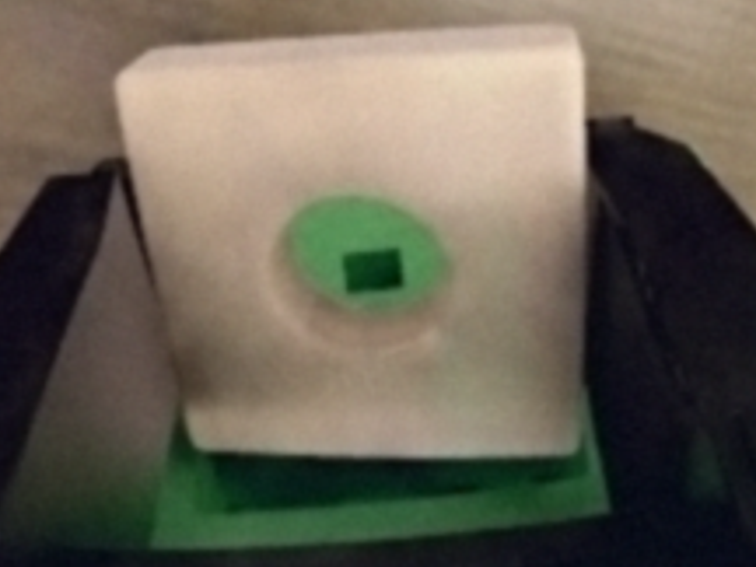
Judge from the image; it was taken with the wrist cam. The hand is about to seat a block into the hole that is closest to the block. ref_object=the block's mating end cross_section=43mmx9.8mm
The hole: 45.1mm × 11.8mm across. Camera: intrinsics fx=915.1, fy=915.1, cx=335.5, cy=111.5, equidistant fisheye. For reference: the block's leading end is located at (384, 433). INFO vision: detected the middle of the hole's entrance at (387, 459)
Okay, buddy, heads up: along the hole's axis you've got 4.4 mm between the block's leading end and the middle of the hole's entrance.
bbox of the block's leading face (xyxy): [189, 403, 580, 459]
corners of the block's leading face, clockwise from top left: (214, 403), (577, 404), (580, 459), (189, 453)
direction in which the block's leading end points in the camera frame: [0.12, 0.94, 0.31]
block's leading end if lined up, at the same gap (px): (384, 436)
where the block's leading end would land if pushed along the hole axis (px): (387, 456)
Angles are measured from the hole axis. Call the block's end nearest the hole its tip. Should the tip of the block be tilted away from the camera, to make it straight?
Yes
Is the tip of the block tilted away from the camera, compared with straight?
No
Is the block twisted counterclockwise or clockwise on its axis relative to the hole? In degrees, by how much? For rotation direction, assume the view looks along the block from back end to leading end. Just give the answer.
clockwise, 10°
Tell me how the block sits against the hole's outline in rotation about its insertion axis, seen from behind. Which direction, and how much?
Clockwise, 10 degrees
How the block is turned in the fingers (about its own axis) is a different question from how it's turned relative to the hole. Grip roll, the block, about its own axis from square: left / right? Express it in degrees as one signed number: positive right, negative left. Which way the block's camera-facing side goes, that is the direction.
-10
